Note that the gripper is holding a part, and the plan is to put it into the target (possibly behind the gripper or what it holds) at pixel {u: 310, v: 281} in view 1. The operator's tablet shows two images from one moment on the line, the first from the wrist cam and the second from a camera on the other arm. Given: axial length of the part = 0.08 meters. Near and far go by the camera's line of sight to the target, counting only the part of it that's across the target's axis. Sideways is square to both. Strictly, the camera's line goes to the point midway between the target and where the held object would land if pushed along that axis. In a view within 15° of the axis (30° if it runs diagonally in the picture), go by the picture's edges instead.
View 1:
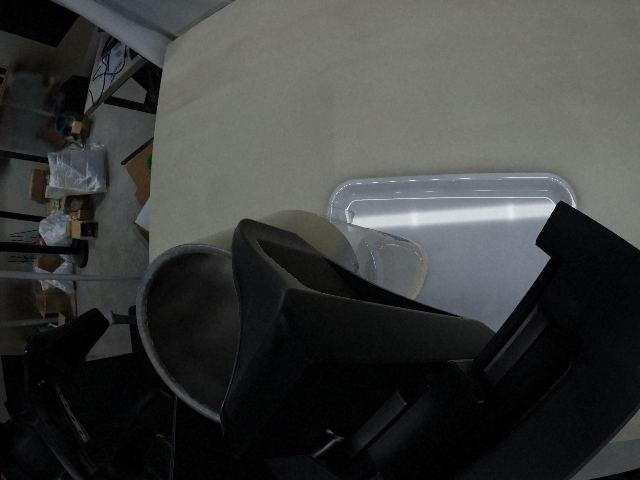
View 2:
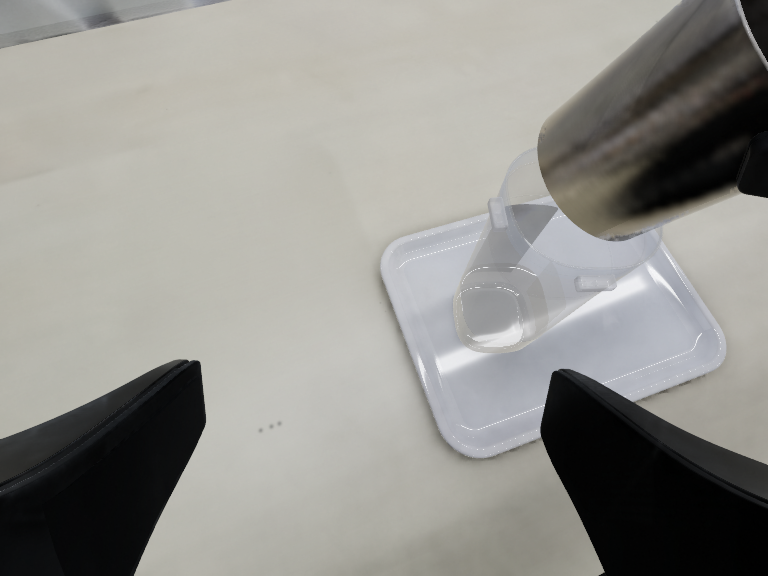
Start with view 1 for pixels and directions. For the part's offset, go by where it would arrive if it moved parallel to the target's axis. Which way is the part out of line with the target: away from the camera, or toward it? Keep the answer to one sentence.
It is out of line toward the camera.

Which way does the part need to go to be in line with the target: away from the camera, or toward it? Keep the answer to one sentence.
It needs to go away from the camera.

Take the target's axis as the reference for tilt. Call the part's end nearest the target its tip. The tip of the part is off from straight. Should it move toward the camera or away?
toward

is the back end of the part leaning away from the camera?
no

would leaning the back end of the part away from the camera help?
yes

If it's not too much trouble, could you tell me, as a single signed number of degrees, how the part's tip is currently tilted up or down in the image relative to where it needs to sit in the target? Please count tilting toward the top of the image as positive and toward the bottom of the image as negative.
+16°

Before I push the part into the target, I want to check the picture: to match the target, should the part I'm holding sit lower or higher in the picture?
lower

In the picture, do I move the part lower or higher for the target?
Move it lower in the picture.
